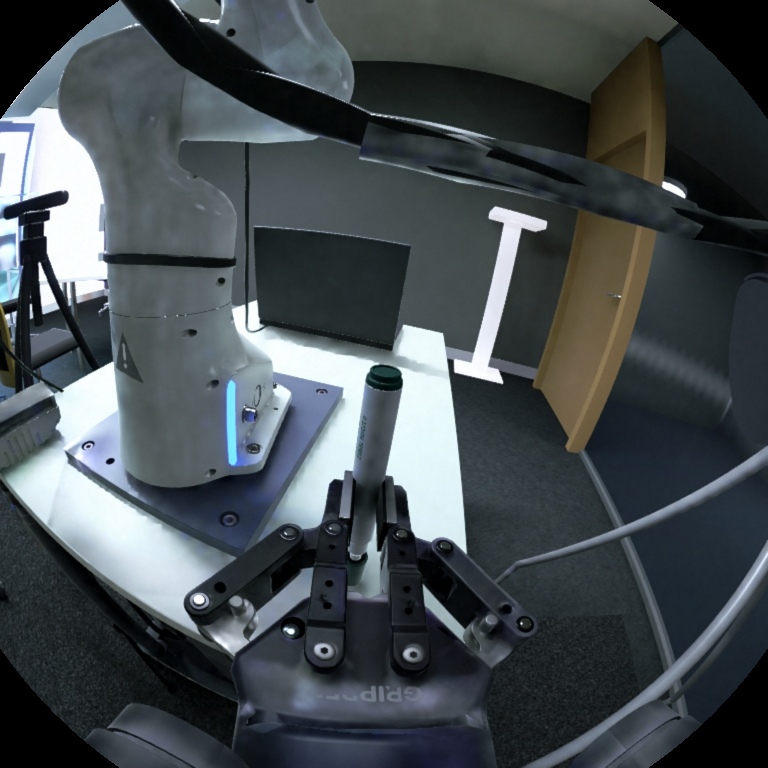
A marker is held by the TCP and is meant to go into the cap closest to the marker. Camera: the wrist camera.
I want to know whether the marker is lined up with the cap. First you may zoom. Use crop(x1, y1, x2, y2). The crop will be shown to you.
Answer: crop(310, 510, 410, 610)
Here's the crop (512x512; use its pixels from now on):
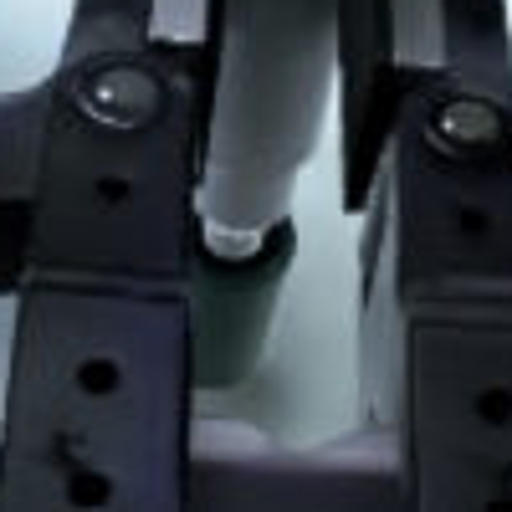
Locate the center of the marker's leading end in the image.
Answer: (230, 253)
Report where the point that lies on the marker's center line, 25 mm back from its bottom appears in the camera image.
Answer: (248, 146)
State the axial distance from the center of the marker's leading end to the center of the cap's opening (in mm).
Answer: 3.5 mm
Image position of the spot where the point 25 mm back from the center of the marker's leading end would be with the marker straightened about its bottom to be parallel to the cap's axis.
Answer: (250, 146)
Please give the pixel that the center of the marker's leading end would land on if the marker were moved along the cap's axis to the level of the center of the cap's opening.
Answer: (227, 267)
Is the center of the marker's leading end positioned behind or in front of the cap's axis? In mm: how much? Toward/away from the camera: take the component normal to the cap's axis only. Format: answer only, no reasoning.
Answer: in front, 6.1 mm
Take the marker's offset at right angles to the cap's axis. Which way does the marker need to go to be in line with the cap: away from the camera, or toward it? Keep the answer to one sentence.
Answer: It needs to go away from the camera.
